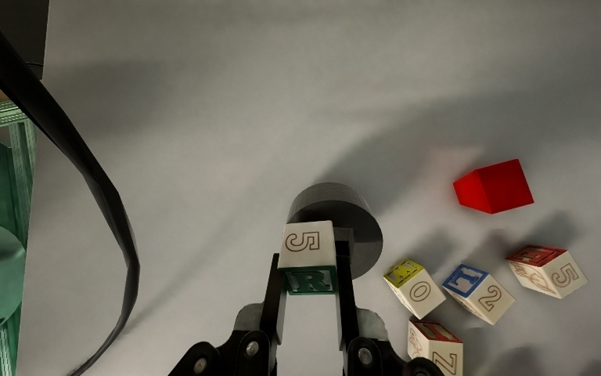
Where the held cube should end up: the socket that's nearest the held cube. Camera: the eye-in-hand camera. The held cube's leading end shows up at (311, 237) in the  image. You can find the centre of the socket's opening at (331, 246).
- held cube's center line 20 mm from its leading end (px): (310, 264)
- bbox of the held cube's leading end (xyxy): [283, 219, 335, 252]
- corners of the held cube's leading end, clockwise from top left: (283, 223), (331, 219), (335, 249), (293, 252)
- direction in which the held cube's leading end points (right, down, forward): [0.07, -0.60, 0.80]
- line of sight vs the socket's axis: 37.7 degrees
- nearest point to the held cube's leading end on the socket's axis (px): (332, 252)
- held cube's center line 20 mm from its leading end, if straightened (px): (310, 258)
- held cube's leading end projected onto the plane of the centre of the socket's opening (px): (311, 231)
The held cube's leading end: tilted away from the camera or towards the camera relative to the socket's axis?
towards
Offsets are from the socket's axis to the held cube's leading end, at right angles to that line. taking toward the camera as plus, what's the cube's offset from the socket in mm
+12.5 mm
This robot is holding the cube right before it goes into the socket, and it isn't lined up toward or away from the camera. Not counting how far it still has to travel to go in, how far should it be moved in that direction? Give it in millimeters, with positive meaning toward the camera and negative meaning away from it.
-12.5 mm
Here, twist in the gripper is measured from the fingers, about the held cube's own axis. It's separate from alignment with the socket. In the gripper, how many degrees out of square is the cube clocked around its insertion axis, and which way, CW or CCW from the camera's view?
8.2° CCW
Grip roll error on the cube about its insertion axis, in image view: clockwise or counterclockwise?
counterclockwise
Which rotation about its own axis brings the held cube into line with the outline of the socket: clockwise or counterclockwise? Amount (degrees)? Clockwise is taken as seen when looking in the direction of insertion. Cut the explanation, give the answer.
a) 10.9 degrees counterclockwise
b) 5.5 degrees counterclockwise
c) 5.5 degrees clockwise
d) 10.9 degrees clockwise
d
